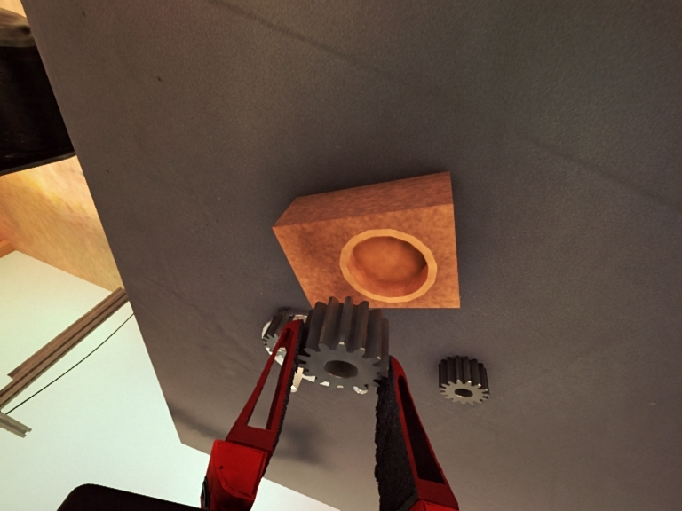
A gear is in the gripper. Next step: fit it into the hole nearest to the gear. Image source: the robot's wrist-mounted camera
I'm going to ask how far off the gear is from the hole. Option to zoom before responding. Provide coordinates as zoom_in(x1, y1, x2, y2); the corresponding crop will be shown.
zoom_in(250, 210, 490, 450)
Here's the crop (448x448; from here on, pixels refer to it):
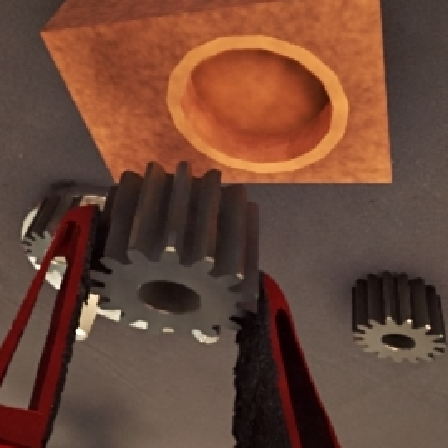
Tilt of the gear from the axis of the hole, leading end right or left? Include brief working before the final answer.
Leading end at (182, 211)
20 mm back along its center line: (172, 277)
If it were straight, that would be at (163, 275)
The difference has a component of 9.3 px right
At about 4.06 px/mm, that's 9.3 / 4.06 = 2.3 mm
Its rear end leans asin(2.3 / 20) = 7° that way, so its leading end points left
=> Left
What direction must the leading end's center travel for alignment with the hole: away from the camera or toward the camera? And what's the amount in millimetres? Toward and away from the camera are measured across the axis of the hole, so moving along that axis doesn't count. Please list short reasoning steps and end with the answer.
Leading end at (182, 211), hole at (253, 110)
Gap along the axis ≈ 37.2 mm
Pushed straight in, it lands at (209, 121)
Its miss has a component of 21.1 px away from the camera
Scale that way ≈ 2.26 px/mm
Offset = 21.1 / 2.26 = 9.3 mm
=> Toward, 9.3 mm
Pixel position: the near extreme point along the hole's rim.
(271, 50)
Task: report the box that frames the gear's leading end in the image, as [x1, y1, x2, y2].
[107, 159, 259, 254]
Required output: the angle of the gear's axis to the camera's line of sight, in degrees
54°
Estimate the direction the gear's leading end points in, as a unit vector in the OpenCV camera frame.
[0.15, -0.64, 0.76]
